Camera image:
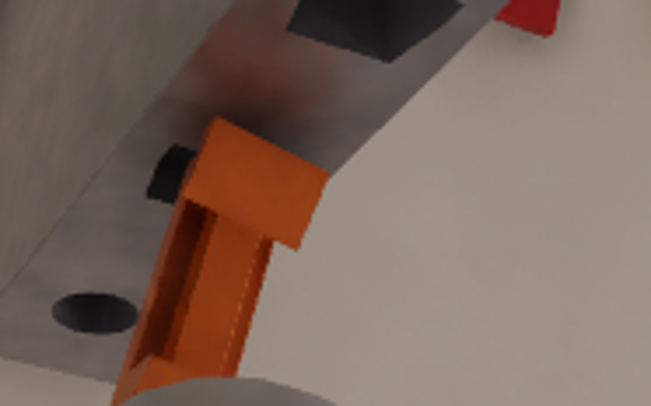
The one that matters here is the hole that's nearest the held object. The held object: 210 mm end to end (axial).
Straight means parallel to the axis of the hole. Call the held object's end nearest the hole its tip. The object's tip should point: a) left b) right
a

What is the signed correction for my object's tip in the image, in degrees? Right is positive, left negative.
-13°

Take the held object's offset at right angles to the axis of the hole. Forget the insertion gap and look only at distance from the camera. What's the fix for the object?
Move it away from the camera.

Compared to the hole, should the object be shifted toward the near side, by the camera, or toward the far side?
Toward the far side, 13.0 mm.

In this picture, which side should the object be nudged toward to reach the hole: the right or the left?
It should be nudged toward the left.

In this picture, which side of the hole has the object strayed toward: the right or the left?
It has strayed toward the right.
